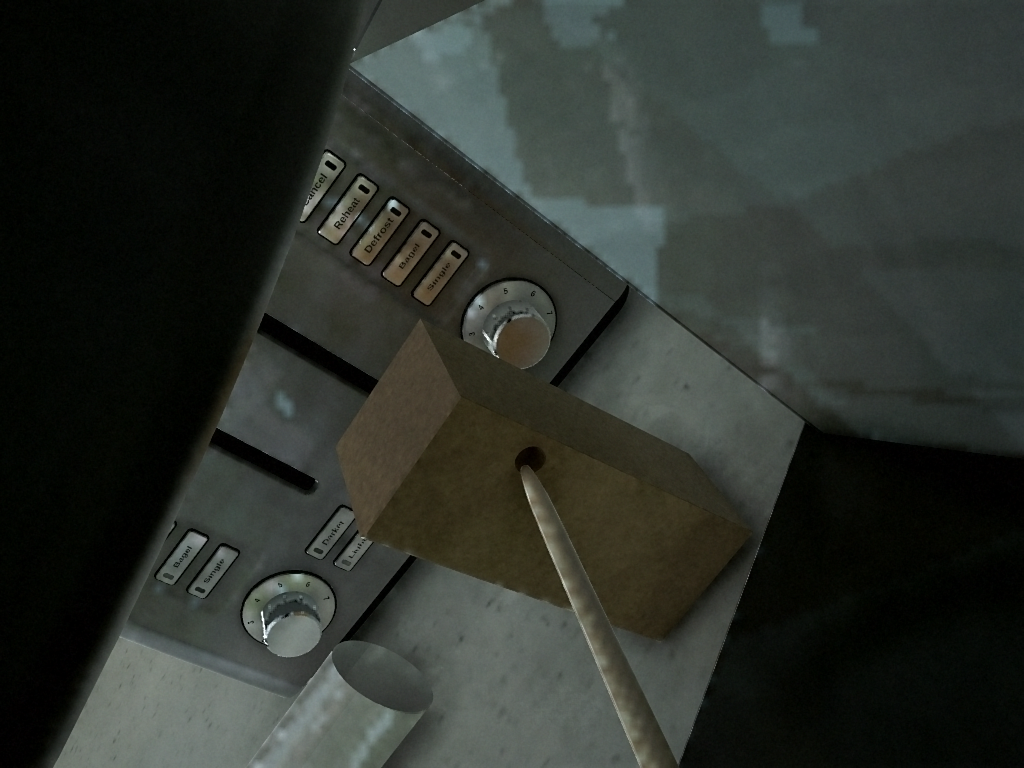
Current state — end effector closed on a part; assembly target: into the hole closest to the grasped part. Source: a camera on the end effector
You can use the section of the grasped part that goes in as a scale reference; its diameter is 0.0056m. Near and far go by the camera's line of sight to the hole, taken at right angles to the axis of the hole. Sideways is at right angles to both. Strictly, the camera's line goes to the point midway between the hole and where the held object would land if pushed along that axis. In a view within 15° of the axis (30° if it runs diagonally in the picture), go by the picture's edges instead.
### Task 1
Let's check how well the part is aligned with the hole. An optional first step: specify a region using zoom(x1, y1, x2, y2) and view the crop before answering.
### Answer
zoom(450, 420, 570, 540)
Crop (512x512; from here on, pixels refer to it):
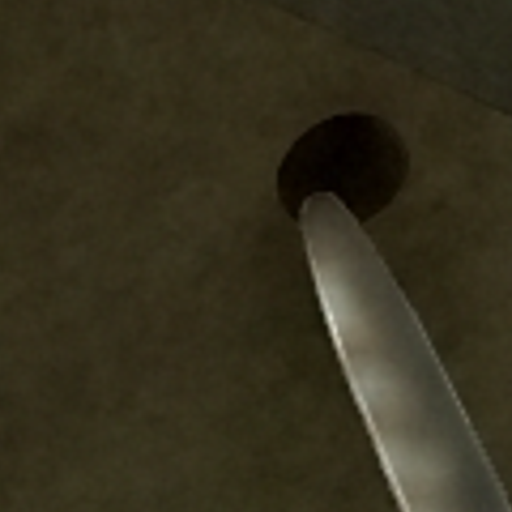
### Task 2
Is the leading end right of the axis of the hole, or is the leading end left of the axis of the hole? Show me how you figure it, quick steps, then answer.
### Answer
Leading end at (317, 203), hole at (343, 172)
Gap along the axis ≈ 1.2 mm
Pushed straight in, it lands at (311, 193)
Its miss has a component of 37.7 px left
Scale that way ≈ 16.3 px/mm
Offset = 37.7 / 16.3 = 2.3 mm
Answer: Left
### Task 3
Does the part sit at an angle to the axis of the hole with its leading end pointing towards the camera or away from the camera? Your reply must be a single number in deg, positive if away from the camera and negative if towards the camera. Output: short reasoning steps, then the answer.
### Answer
If it were straight, the part would be seen about 39° from end-on
It's seen about 36° from end-on
Its tail end leans 39 - 36 = 3° towards the camera, so its leading end points away from the camera
Answer: 3
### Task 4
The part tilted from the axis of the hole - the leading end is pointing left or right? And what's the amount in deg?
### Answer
Right, 3°
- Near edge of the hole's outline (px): (316, 123)
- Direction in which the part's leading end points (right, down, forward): [-0.23, -0.46, 0.86]
